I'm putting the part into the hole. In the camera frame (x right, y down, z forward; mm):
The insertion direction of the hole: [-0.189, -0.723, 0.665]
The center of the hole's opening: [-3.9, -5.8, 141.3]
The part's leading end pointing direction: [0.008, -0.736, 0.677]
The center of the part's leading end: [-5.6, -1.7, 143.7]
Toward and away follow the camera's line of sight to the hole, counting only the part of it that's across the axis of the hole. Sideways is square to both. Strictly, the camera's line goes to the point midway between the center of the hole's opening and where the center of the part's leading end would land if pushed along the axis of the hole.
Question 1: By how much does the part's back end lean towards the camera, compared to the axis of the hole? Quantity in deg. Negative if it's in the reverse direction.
2

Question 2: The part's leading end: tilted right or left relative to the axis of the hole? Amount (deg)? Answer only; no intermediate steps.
11° right

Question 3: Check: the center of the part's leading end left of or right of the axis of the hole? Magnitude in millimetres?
2.5 mm left

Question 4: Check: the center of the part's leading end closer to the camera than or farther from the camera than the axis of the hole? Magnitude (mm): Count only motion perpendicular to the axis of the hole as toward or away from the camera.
4.3 mm farther
